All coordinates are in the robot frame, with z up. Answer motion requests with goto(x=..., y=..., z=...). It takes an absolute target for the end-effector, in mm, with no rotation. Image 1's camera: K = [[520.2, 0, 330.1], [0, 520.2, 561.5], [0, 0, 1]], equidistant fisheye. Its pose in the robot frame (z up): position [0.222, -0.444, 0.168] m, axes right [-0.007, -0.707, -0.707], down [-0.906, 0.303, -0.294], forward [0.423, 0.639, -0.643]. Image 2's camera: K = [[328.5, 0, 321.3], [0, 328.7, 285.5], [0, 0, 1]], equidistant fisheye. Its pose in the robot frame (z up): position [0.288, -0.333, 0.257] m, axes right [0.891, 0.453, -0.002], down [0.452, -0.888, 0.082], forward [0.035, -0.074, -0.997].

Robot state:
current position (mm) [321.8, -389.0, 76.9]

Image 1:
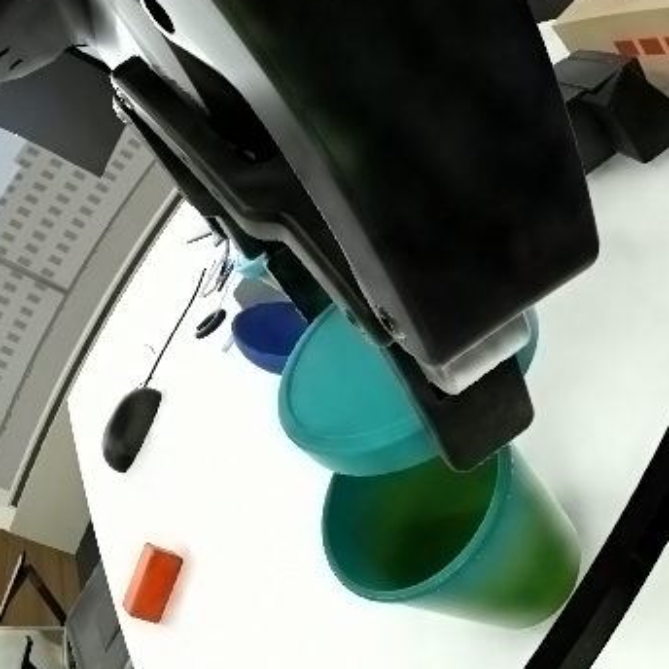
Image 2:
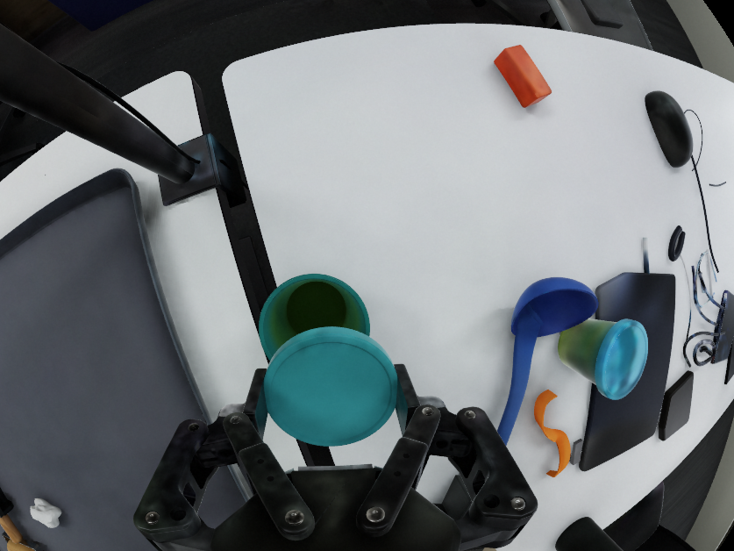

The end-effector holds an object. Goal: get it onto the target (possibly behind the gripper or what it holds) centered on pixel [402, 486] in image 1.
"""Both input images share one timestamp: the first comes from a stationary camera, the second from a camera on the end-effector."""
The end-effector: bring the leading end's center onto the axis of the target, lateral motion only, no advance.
goto(x=300.8, y=-368.8, z=76.9)

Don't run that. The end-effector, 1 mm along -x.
goto(x=320.8, y=-389.0, z=76.9)
